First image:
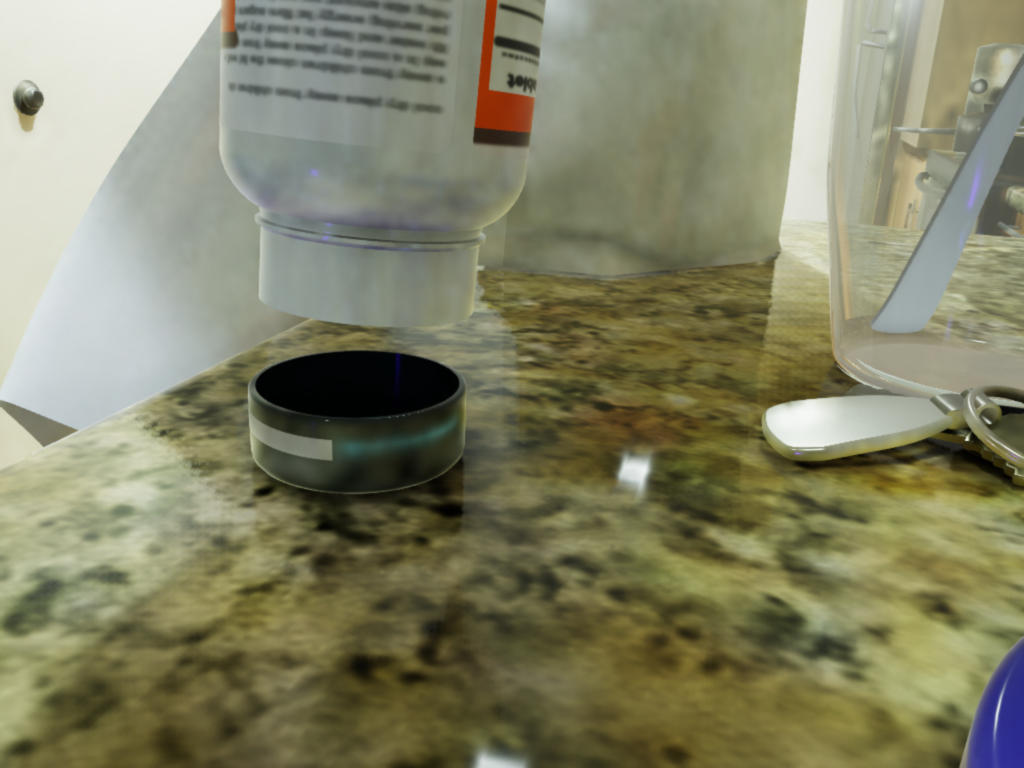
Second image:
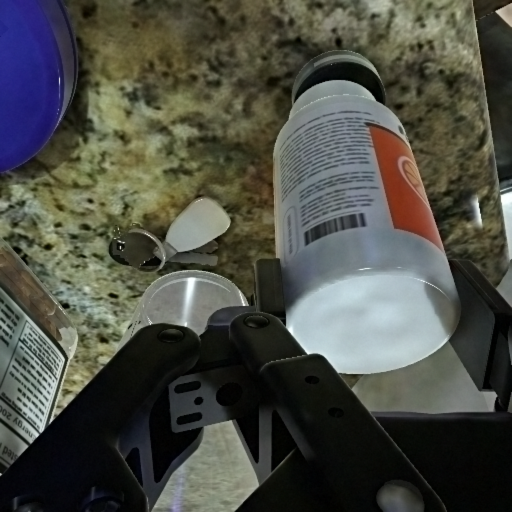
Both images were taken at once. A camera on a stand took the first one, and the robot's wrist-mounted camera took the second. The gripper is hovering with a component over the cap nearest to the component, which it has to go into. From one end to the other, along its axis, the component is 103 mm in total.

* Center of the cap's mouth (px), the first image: [359, 380]
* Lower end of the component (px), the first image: [367, 301]
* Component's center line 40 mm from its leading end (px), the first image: [383, 60]
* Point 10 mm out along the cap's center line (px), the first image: [358, 329]
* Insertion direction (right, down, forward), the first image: [-0.05, 0.94, 0.33]
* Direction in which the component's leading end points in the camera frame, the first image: [-0.11, 0.95, 0.28]
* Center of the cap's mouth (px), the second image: [339, 107]
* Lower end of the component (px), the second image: [333, 121]
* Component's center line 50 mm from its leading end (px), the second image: [347, 202]
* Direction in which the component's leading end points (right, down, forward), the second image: [0.00, -0.72, 0.69]
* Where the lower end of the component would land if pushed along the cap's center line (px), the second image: [329, 103]
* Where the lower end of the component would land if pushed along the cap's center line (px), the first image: [368, 389]
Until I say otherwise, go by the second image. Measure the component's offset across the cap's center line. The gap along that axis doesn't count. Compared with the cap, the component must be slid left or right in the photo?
Right
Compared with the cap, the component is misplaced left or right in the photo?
Left
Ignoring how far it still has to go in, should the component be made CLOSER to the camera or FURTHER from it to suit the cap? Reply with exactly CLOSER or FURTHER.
FURTHER
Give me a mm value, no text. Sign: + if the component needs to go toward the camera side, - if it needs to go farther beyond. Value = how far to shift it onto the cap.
-3.2
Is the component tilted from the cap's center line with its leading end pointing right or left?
Right
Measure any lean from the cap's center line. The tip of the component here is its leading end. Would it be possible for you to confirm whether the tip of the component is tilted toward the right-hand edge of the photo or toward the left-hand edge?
It is tilted toward the right-hand edge.
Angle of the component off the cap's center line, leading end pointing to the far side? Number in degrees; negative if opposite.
-4
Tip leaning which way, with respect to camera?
Toward the camera.
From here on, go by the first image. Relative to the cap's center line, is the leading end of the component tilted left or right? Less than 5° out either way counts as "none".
none
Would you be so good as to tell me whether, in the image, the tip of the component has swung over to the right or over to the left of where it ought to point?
It has swung 4° over to the left.
